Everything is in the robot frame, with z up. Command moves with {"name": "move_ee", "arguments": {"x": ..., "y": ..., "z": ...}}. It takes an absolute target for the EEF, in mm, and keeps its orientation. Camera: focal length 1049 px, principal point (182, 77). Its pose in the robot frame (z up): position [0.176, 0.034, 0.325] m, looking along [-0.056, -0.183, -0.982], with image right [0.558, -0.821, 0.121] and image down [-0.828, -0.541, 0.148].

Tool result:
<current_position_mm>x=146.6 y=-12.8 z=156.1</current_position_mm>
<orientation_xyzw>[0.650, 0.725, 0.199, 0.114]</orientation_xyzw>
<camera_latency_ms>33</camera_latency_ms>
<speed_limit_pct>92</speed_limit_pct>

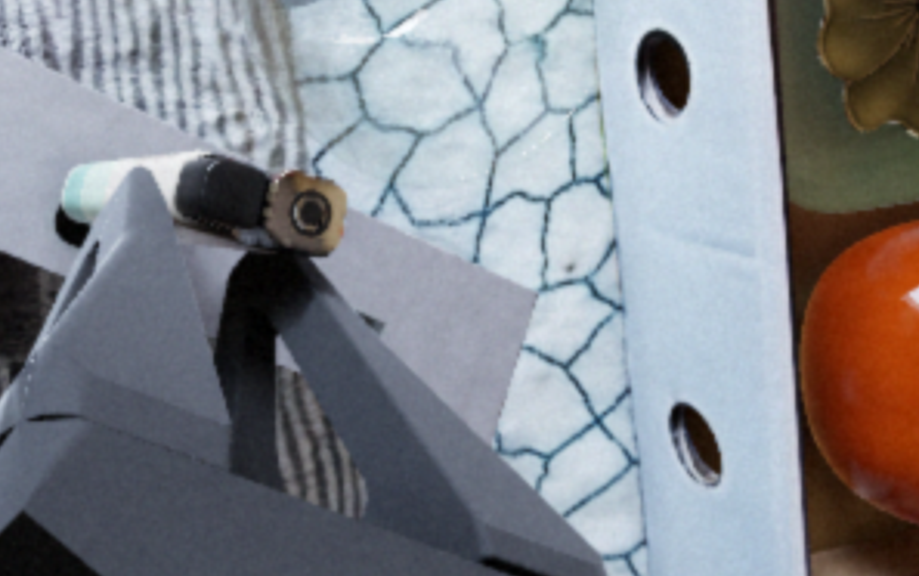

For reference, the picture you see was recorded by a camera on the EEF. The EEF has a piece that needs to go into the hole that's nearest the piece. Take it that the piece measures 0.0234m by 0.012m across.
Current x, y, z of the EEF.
x=146.6 y=-12.8 z=156.1
